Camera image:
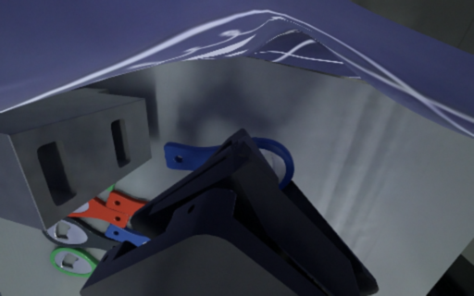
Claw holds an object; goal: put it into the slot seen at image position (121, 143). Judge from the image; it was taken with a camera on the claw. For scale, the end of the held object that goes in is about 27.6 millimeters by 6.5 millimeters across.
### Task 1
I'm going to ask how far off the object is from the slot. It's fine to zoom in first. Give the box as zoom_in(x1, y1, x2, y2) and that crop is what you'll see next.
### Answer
zoom_in(80, 100, 220, 240)
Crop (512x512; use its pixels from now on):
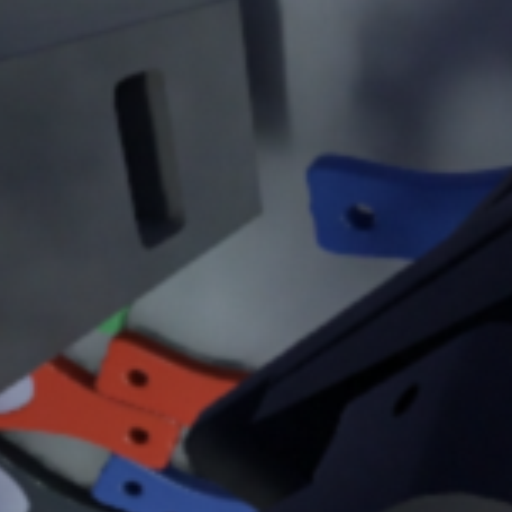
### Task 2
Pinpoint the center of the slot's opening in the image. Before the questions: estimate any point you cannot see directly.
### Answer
x=151, y=160
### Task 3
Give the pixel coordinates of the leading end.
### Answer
x=312, y=201
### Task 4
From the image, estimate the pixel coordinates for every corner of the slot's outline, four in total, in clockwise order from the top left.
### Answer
x=109, y=82, x=162, y=64, x=187, y=227, x=142, y=255
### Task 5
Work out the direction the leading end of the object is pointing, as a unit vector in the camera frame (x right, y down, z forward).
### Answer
[-0.99, -0.14, 0.09]
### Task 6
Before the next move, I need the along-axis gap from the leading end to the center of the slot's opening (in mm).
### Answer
21.4 mm
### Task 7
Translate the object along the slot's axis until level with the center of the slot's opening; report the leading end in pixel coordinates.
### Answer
x=222, y=186
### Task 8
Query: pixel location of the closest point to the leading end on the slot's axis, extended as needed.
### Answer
x=253, y=178
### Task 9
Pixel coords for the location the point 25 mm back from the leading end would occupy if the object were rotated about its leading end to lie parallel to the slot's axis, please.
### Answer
x=424, y=221
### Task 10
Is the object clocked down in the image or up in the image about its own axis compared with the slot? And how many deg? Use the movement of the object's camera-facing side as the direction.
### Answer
down, 11.0 degrees
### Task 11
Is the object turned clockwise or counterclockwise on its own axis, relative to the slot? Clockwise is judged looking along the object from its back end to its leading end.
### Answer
counterclockwise
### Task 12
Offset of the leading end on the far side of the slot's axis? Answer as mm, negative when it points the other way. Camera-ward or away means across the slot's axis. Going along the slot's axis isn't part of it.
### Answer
21.5
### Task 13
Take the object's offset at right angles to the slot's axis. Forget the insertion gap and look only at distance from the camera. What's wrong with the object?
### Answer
Too far from the camera.
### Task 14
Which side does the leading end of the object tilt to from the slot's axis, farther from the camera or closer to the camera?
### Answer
closer
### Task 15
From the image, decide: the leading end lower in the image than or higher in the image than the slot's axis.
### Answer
lower
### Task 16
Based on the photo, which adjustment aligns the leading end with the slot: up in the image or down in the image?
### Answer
up
